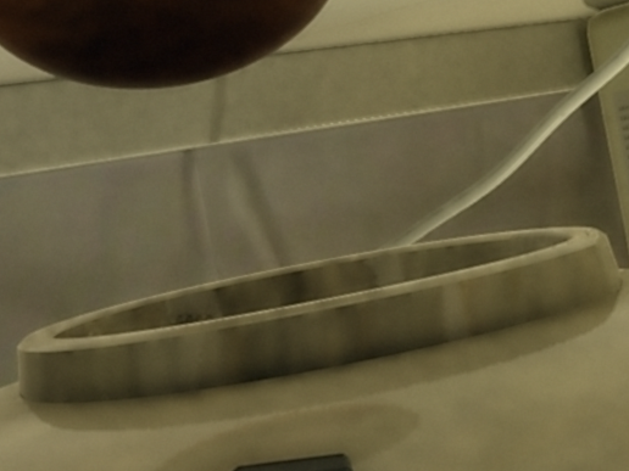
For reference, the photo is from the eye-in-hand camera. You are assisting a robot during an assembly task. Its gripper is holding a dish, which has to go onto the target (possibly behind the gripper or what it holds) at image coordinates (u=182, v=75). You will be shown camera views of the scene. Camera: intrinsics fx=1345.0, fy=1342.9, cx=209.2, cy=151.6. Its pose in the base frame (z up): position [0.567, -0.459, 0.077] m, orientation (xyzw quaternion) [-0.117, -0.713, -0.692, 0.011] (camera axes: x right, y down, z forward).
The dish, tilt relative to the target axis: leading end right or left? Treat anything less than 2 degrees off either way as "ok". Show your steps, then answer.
Leading end at [310, 278]
20 mm back along its center line: [336, 411]
If it were straight, that would be at [334, 411]
The difference has a component of 2.2 px right
At about 6.78 px/mm, that's 2.2 / 6.78 = 0.3 mm
Its rear end leans asin(0.3 / 20) = 1° that way, so its leading end points left
So: ok

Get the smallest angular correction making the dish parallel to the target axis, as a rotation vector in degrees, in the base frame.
[0, 1, 0]

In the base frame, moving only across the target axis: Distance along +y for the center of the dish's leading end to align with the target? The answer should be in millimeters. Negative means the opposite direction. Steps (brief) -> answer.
Move right ≈ -13.3 mm, along [-0.99, 0.12, 0.00]
Move farther from the camera ≈ 0.6 mm, along [0.12, 0.99, 0.00]
y: -13.3 × 0.12 + 0.6 × 0.99 = -1.0 mm
So: -1.0

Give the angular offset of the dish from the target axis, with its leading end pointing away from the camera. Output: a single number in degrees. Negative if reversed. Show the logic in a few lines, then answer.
If it were straight, the dish would be seen about 94° from end-on
It's seen about 94° from end-on
Its rear end leans 94 - 94 = 0°
So: 0

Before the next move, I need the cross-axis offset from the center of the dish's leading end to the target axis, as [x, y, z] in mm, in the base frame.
[13.3, -1.0, 0.0]
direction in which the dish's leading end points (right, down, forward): [-0.19, -0.98, 0.04]
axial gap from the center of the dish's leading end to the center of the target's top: 33.2 mm
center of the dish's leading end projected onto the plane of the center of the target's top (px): [269, 59]
